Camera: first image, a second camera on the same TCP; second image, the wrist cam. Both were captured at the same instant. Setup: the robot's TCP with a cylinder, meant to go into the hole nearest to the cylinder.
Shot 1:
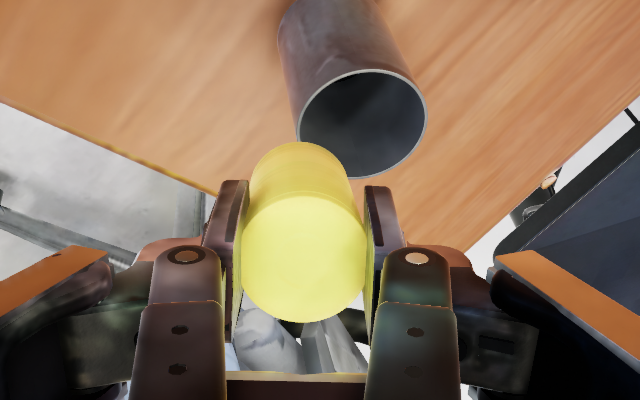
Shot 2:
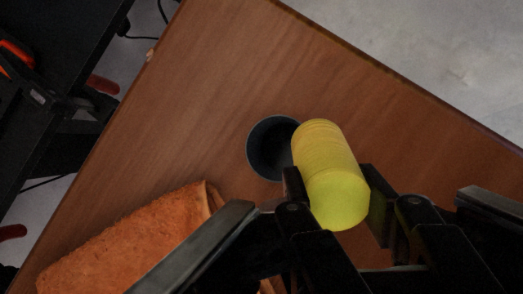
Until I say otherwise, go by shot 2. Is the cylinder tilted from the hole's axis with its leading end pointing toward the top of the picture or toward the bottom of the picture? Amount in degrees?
25° up
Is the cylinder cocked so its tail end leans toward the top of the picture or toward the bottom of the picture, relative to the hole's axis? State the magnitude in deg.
25° down
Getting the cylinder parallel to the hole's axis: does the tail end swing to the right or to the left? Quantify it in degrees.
7° left
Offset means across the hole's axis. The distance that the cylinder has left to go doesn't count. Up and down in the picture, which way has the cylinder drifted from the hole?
Up
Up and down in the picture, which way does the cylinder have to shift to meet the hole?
Down
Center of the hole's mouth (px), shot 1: (362,127)
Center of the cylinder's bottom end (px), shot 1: (299,190)
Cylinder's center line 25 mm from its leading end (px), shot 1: (300,215)
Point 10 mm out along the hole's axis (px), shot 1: (369,146)
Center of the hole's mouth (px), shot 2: (278,148)
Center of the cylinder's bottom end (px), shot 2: (317,142)
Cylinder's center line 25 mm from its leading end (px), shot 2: (323,164)
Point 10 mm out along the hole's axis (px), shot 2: (276,149)
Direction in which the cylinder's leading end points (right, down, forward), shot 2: [0.00, -0.43, 0.90]
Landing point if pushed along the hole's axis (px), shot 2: (316,142)
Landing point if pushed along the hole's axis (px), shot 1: (288,139)
